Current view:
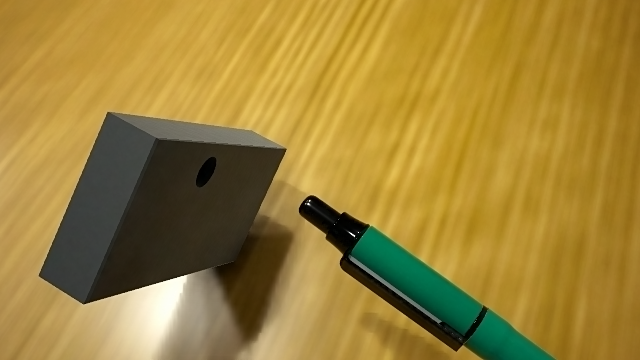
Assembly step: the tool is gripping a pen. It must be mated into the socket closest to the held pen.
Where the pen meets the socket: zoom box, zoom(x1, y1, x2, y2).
zoom(110, 50, 370, 310)
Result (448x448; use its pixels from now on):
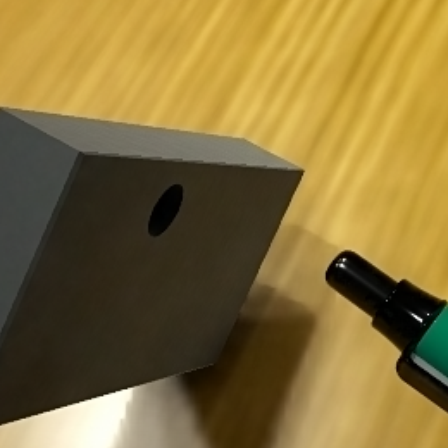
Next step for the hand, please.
Swing the pen's tail end 8 degrees up in the image and 7 degrees towards the camera, pivoting on its leading end. Shift the pen 5.3 mm down in the image and 3.0 mm away from the camera. Then push it straight in.
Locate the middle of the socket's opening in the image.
(165,210)
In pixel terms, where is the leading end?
(332,262)
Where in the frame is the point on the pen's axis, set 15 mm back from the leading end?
(411,319)
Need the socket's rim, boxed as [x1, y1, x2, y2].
[148, 183, 183, 237]
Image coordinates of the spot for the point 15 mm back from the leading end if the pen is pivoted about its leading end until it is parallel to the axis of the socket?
(416,307)
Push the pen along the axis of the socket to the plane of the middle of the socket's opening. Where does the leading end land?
(175,178)
